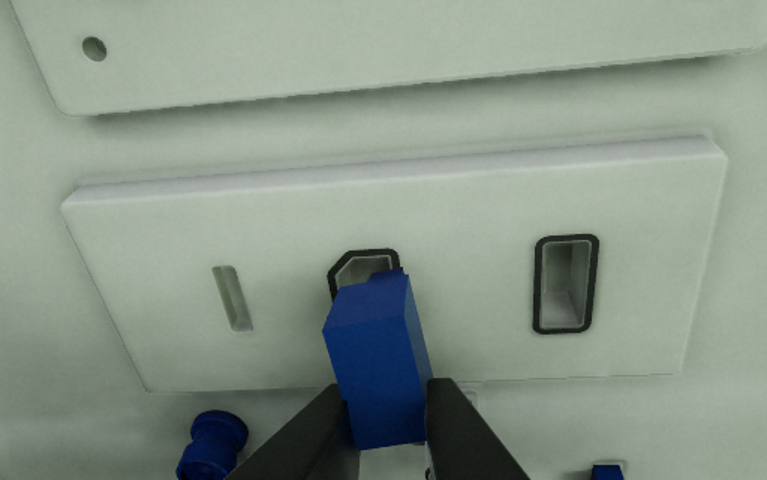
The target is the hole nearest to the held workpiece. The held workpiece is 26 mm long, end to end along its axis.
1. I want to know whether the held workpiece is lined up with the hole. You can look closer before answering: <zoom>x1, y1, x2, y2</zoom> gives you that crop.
<zoom>210, 200, 470, 460</zoom>
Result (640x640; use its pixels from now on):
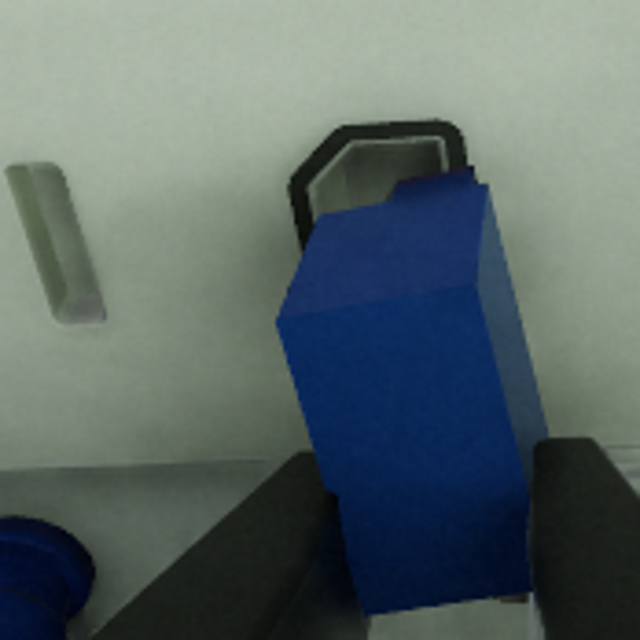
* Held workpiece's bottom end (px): (447, 272)
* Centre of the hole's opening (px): (391, 244)
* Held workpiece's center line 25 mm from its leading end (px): (418, 446)
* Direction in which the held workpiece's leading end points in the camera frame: [0.08, -0.30, 0.95]
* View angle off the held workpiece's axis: 25.2°
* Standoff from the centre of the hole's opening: 2.6 mm
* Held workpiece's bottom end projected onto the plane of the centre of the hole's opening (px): (449, 252)
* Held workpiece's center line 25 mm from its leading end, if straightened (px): (428, 529)

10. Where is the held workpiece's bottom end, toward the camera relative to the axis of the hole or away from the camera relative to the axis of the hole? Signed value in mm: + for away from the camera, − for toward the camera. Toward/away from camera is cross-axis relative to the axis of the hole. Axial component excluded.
0.2

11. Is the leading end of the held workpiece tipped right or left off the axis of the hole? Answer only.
Right

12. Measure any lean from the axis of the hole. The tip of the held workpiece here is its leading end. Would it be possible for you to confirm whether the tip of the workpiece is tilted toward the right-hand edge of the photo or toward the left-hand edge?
It is tilted toward the right-hand edge.

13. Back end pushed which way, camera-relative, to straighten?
Away from the camera.

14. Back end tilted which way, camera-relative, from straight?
Toward the camera.
